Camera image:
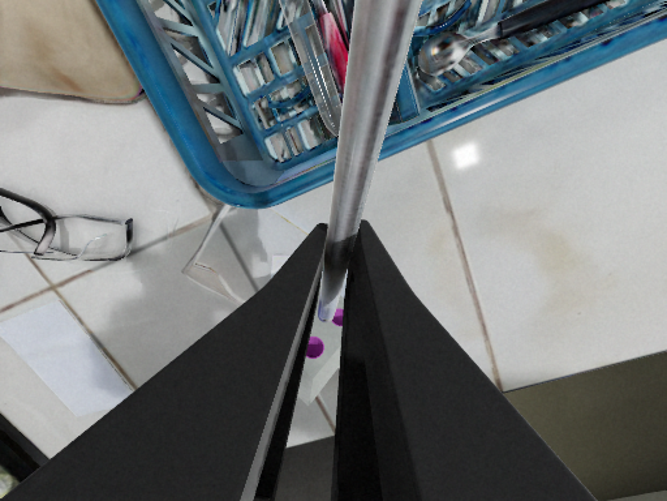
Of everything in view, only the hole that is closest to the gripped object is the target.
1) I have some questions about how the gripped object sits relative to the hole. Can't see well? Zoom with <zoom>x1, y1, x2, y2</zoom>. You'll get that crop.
<zoom>210, 270, 350, 410</zoom>
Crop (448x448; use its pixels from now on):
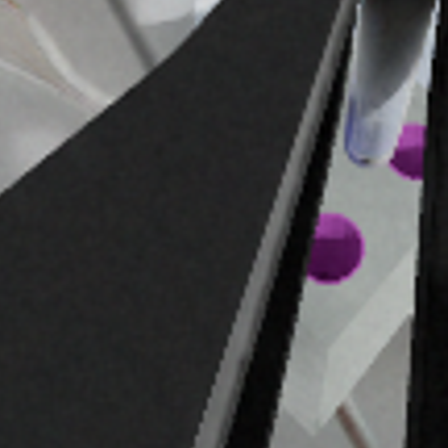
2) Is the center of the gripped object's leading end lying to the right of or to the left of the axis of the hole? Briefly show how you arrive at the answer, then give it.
Leading end at (369, 143), hole at (328, 247)
Gap along the axis ≈ 39.8 mm
Pushed straight in, it lands at (347, 266)
Its miss has a component of 21.7 px right
Scale that way ≈ 5.43 px/mm
Offset = 21.7 / 5.43 = 4.0 mm
Answer: right
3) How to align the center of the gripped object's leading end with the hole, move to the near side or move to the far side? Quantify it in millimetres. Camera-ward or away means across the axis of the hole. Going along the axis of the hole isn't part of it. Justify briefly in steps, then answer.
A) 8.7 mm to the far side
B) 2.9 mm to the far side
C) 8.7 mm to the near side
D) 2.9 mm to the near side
Leading end at (369, 143), hole at (328, 247)
Gap along the axis ≈ 39.8 mm
Pushed straight in, it lands at (347, 266)
Its miss has a component of 15.4 px to the near side
Scale that way ≈ 5.4 px/mm
Offset = 15.4 / 5.4 = 2.9 mm
Answer: B
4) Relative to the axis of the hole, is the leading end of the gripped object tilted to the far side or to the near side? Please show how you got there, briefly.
Leading end at (369, 143)
30 mm back along its center line: (389, 45)
If it were straight, that would be at (394, 3)
The difference has a component of 38.9 px to the near side
At about 6.4 px/mm, that's 38.9 / 6.4 = 6.1 mm
Its rear end leans asin(6.1 / 30) = 12° that way, so its leading end points to the far side
Answer: far side
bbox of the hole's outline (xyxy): [295, 215, 362, 281]
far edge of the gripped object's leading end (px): (373, 118)
